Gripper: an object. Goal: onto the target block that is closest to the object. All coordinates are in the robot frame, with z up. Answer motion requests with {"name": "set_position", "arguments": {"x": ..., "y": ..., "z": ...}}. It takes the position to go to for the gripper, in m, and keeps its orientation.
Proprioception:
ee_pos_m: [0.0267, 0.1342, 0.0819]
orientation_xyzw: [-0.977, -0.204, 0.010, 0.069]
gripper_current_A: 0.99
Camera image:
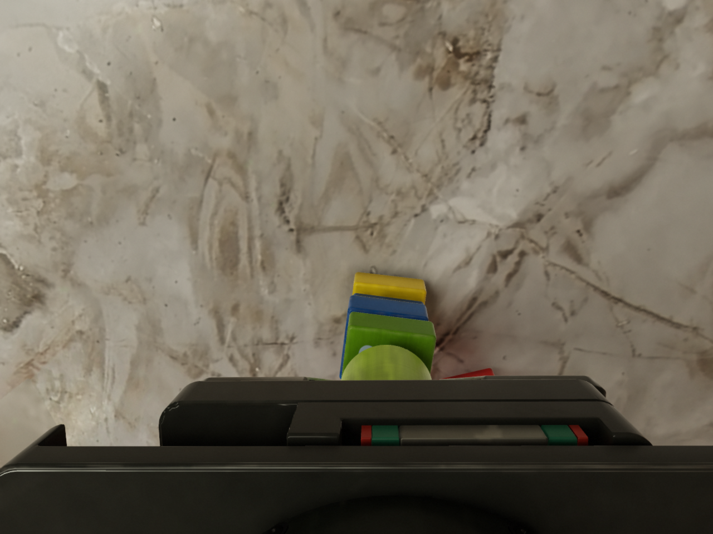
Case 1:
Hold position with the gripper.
{"name": "set_position", "arguments": {"x": 0.0267, "y": 0.1342, "z": 0.0819}}
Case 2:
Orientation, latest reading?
[-0.977, -0.204, 0.010, 0.069]
